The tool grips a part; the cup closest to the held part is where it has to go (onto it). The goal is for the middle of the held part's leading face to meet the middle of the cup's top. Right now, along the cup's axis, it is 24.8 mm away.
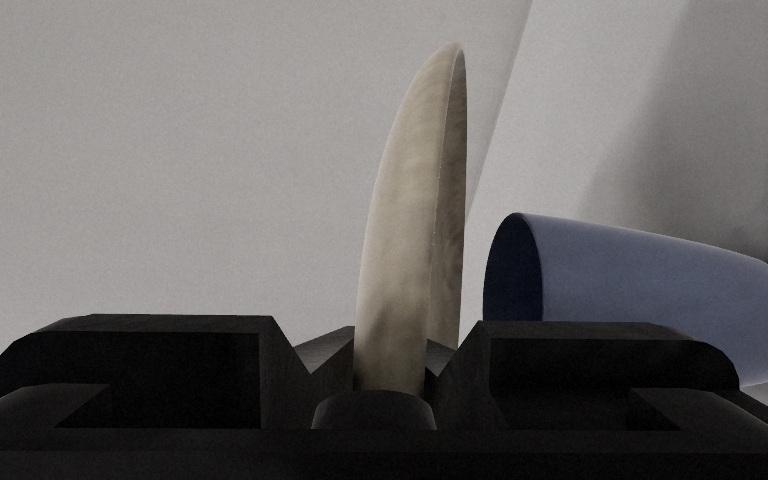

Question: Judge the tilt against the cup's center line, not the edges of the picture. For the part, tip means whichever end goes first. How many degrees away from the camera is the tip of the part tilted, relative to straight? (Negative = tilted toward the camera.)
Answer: -14°

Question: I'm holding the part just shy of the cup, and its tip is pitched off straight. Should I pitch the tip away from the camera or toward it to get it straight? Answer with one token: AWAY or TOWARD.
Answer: AWAY

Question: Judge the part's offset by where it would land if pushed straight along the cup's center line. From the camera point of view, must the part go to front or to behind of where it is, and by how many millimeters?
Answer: To behind, 8.8 mm
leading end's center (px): (453, 304)
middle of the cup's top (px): (506, 301)
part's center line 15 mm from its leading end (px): (417, 301)
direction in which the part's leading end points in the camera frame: [0.97, 0.05, -0.22]
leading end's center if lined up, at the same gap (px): (450, 297)
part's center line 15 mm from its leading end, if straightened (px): (417, 302)
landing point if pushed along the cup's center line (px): (513, 309)
